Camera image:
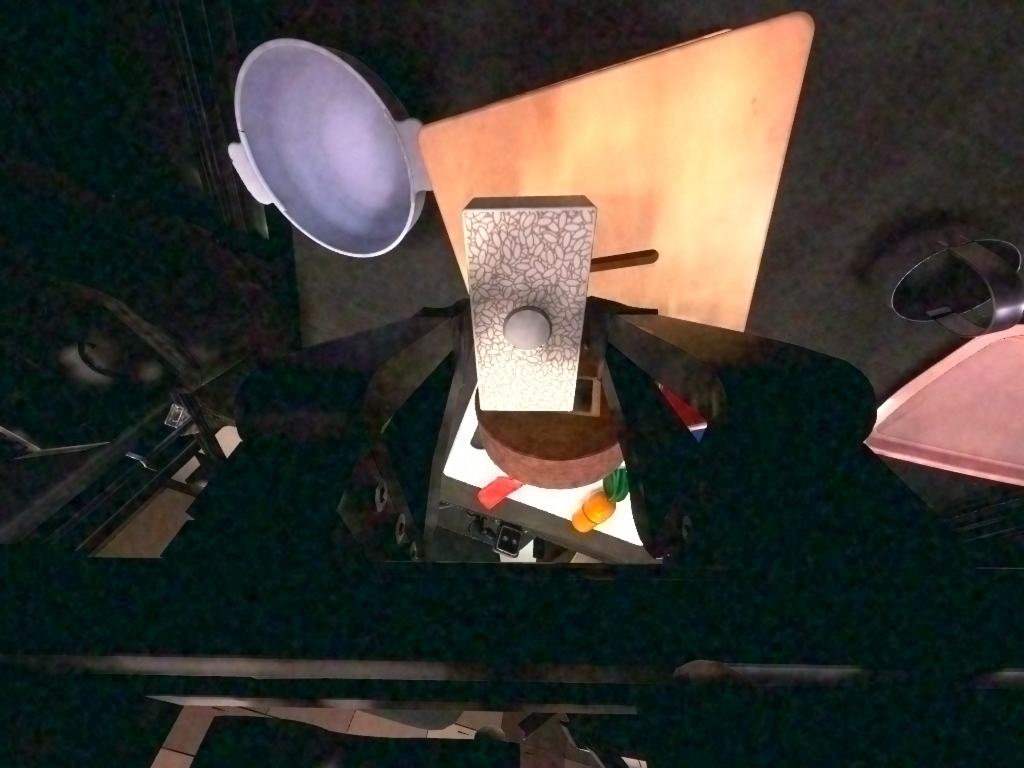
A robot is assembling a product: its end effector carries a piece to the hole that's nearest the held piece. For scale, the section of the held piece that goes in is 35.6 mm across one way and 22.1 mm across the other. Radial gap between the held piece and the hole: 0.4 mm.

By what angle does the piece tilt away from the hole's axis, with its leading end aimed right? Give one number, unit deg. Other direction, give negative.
-3
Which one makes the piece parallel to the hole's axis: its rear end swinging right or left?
Left
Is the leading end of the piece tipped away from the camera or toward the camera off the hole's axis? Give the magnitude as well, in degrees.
Toward, 6°
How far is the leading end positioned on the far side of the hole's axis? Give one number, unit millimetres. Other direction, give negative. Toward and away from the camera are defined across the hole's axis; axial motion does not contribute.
-23.8
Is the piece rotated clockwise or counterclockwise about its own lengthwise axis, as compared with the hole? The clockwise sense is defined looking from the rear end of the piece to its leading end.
Counterclockwise
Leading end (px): [526, 393]
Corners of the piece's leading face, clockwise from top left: [485, 378], [567, 378], [572, 412], [480, 411]
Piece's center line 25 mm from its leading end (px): [526, 339]
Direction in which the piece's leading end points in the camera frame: [0.01, 0.81, 0.58]
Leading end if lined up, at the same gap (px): [555, 357]
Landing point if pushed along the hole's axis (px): [528, 429]
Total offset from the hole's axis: 27.1 mm
